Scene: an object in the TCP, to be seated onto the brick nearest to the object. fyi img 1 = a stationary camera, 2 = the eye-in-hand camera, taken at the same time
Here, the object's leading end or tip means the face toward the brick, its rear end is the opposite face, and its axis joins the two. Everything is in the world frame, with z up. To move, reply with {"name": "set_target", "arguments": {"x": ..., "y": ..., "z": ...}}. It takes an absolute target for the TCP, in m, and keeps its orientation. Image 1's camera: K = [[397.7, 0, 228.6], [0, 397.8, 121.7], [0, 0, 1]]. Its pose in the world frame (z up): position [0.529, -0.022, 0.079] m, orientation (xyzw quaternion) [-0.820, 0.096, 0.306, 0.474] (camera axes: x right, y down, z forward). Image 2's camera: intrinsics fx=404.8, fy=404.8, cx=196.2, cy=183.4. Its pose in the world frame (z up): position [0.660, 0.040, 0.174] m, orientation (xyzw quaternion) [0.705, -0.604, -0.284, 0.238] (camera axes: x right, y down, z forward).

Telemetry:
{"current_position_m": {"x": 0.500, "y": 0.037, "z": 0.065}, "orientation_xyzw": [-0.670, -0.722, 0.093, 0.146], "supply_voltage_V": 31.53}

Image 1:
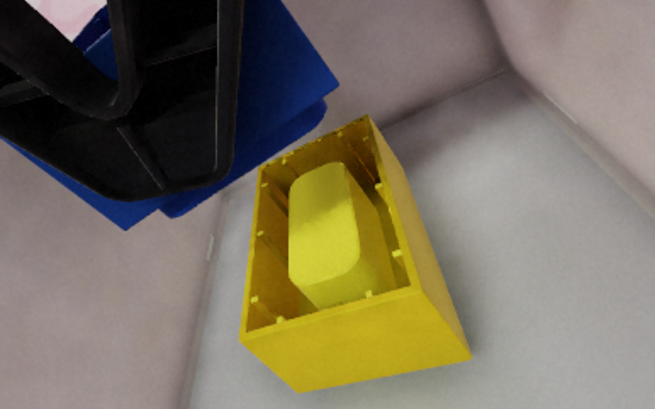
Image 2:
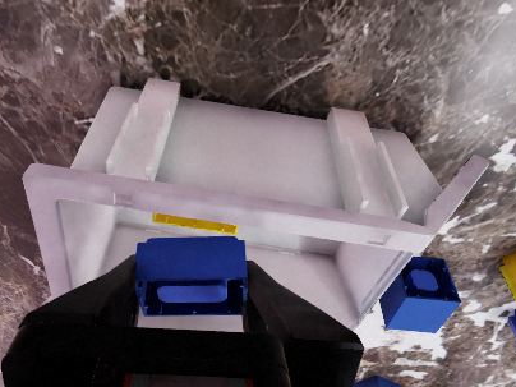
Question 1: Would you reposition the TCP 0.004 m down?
{"name": "set_target", "arguments": {"x": 0.500, "y": 0.037, "z": 0.061}}

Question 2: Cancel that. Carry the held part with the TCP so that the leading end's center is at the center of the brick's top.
{"name": "set_target", "arguments": {"x": 0.498, "y": 0.039, "z": 0.035}}

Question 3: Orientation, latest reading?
[-0.670, -0.722, 0.093, 0.146]
